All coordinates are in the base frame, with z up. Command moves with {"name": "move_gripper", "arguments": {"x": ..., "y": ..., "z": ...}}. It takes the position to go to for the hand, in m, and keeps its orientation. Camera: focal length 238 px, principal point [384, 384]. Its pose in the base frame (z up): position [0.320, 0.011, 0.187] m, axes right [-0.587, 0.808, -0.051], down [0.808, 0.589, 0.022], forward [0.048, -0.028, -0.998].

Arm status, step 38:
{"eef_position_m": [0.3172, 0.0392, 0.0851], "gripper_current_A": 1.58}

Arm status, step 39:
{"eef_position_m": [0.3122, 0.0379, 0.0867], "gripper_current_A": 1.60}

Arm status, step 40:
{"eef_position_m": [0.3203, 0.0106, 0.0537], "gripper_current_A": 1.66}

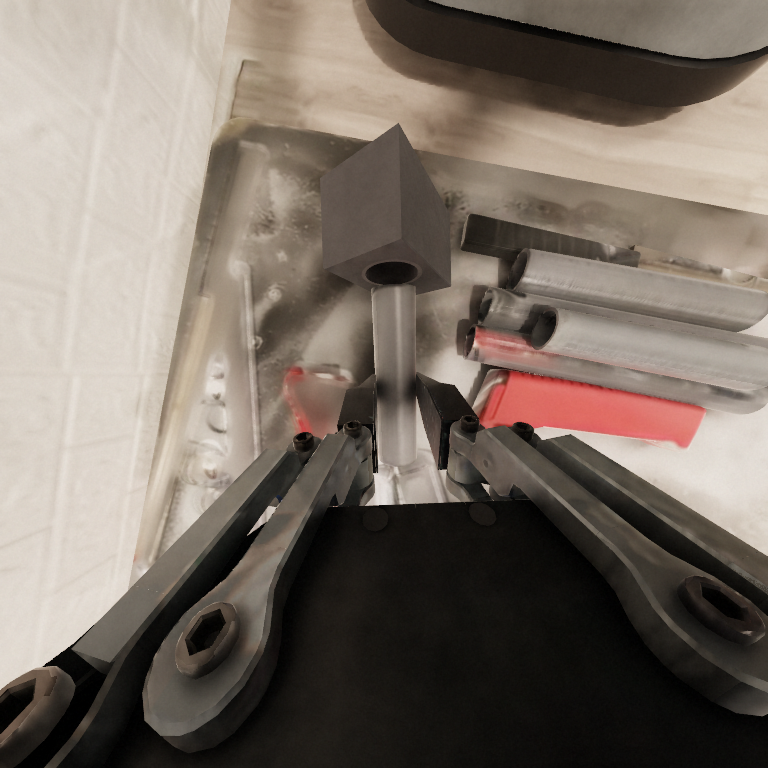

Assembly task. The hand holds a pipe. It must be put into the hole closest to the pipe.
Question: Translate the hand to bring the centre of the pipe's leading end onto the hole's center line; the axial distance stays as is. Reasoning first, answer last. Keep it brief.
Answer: Now at [0.3203, 0.0106, 0.0537]
Move by [0.0004, -0.0005, 0.0019]
x: 0.3203 + 0.0004 = 0.3207
y: 0.0106 - 0.0005 = 0.0101
z: 0.0537 + 0.0019 = 0.0556
Answer: {"name": "move_gripper", "arguments": {"x": 0.3207, "y": 0.0101, "z": 0.0556}}
